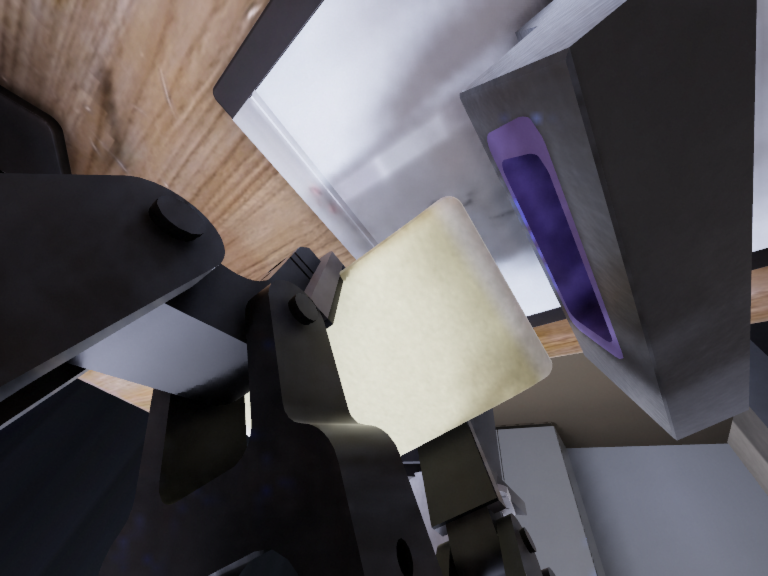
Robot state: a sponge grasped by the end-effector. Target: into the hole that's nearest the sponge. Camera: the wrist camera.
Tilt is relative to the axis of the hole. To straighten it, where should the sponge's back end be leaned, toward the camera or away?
It should be leaned away from the camera.
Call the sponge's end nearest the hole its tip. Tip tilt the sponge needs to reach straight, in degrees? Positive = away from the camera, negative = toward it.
-4°
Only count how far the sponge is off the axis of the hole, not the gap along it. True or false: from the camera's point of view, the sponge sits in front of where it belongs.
True
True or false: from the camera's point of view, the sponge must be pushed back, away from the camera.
True
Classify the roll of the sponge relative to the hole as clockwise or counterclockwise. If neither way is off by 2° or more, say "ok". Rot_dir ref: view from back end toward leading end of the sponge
counterclockwise
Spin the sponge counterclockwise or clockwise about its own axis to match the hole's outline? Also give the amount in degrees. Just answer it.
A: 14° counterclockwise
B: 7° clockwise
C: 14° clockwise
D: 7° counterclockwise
B
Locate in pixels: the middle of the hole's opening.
(561, 260)
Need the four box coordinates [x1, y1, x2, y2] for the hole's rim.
[504, 154, 612, 339]
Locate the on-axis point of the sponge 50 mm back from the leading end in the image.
(380, 368)
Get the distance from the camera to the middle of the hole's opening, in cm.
10.4 cm
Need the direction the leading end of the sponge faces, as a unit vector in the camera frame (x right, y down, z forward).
[0.81, -0.56, -0.16]
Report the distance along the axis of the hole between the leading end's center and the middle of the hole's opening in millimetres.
19 mm
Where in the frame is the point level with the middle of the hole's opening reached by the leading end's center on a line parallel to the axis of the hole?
(562, 252)
